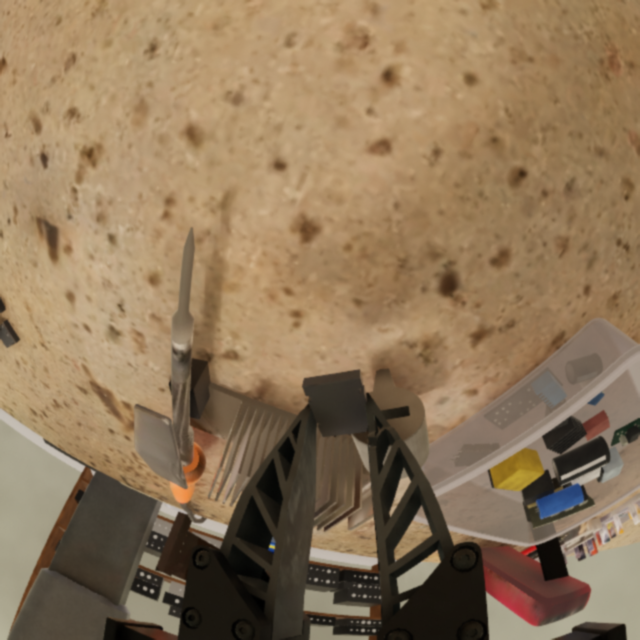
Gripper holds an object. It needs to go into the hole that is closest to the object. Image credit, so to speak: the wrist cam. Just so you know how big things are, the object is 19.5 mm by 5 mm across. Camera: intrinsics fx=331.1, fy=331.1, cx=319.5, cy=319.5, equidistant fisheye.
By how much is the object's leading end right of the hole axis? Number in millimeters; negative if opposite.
-16.3

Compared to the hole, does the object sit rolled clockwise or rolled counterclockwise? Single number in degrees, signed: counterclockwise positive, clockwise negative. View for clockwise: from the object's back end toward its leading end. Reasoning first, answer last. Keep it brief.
Across its leading end, its midline runs from (332, 436) to (366, 432)
Matched to the hole, that would run from (332, 436) to (366, 433)
So it's rolled about 1° counterclockwise
=> 1

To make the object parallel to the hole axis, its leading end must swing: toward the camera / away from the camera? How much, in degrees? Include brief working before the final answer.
Leading end at (349, 435)
20 mm back along its center line: (336, 396)
If it were straight, that would be at (334, 400)
The difference has a component of 3.3 px away from the camera
At about 2.03 px/mm, that's 3.3 / 2.03 = 1.6 mm
Its back end leans asin(1.6 / 20) = 5° that way, so its leading end points toward the camera
=> Away, 5°

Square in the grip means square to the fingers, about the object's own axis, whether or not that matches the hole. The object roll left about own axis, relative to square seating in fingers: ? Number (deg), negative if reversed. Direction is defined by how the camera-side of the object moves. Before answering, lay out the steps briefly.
Across its leading end, its midline runs from (332, 436) to (366, 432)
Square in the fingers, that would run from (332, 436) to (366, 432)
So it's rolled about 0°
=> 0

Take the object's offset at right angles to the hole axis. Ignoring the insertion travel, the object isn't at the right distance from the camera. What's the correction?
Move it farther from the camera.

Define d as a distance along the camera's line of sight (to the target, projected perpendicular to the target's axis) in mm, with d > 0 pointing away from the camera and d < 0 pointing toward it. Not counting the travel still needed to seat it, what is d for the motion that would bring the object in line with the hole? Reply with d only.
11.2
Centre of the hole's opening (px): (385, 414)
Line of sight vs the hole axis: 41°
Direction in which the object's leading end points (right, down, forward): [0.26, 0.86, 0.43]
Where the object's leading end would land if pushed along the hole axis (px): (354, 447)
